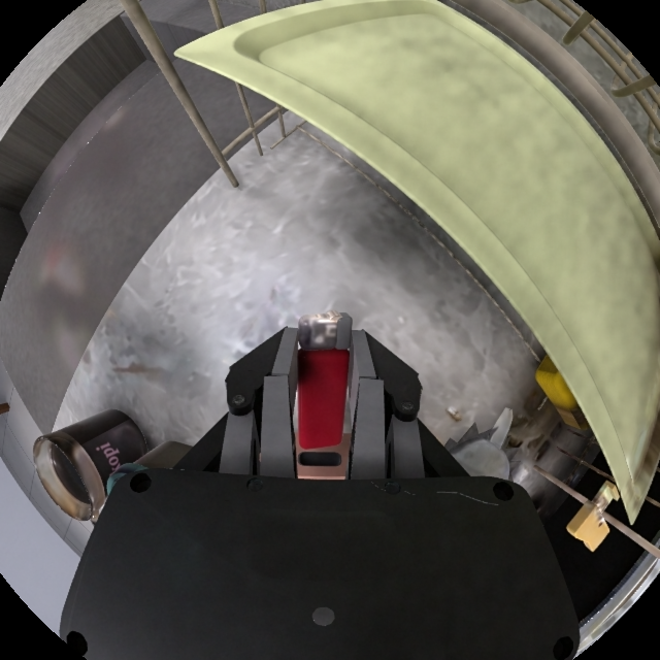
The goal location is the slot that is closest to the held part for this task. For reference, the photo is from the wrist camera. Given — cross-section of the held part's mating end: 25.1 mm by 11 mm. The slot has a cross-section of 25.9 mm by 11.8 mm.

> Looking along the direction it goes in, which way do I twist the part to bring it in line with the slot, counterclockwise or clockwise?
Twist it 12° clockwise.
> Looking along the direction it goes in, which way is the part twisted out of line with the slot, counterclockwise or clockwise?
It's twisted 12° counterclockwise out of line.
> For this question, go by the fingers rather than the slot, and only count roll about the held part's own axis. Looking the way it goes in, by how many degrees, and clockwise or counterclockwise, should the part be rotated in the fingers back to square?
It should be rotated 13° clockwise back to square.
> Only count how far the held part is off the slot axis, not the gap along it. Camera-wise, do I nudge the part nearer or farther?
farther
